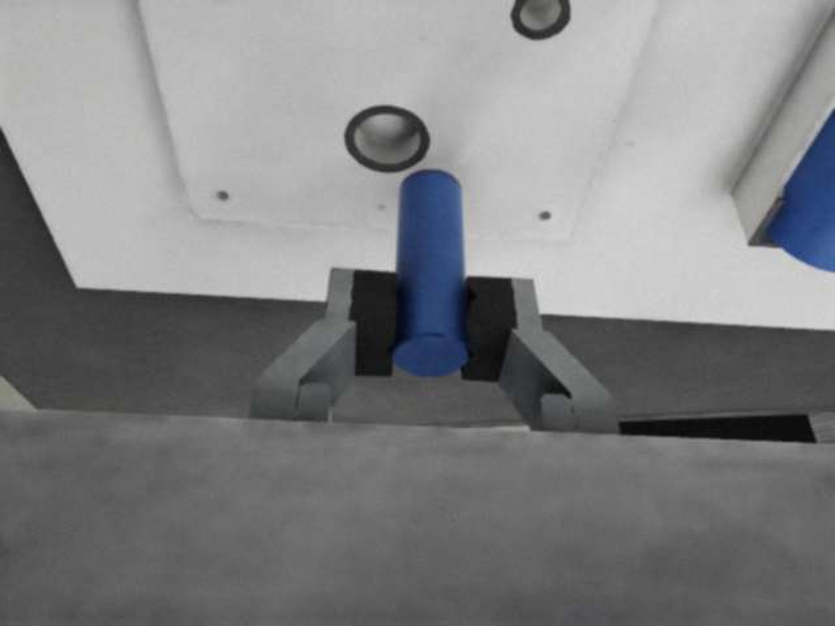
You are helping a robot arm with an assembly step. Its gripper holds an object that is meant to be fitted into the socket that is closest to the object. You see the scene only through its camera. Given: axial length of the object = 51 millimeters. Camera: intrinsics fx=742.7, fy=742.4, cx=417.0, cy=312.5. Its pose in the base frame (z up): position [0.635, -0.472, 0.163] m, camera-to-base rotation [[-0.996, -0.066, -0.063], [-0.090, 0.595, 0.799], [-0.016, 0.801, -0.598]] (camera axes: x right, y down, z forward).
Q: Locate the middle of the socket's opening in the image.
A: [387, 140]
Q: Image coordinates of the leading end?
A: [430, 191]
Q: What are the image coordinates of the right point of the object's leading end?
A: [462, 193]
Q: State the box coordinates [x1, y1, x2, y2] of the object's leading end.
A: [398, 167, 462, 214]
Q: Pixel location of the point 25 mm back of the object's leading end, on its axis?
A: [430, 266]
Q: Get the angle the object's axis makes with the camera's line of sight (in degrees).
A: 43
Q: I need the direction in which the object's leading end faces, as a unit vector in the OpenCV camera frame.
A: [0.01, -0.79, 0.62]
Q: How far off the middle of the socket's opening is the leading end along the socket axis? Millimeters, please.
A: 12 mm
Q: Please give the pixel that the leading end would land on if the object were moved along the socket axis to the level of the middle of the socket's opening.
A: [430, 158]
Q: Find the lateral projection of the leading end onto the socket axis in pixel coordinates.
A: [385, 173]
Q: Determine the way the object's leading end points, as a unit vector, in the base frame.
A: [0.00, 0.02, -1.00]
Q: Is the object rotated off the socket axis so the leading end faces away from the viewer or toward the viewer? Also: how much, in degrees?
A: 1 deg away
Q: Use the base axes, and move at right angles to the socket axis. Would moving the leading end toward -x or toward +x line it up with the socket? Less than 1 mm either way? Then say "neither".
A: +x
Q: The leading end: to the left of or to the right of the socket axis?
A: Right
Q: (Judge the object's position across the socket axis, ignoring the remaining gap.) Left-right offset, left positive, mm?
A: -11 mm
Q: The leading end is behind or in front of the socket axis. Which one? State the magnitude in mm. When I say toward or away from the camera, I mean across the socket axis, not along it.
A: 6 mm behind
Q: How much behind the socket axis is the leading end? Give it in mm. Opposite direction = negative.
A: 6
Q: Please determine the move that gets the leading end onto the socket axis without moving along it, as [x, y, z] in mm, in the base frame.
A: [11.6, -4.9, 0.0]
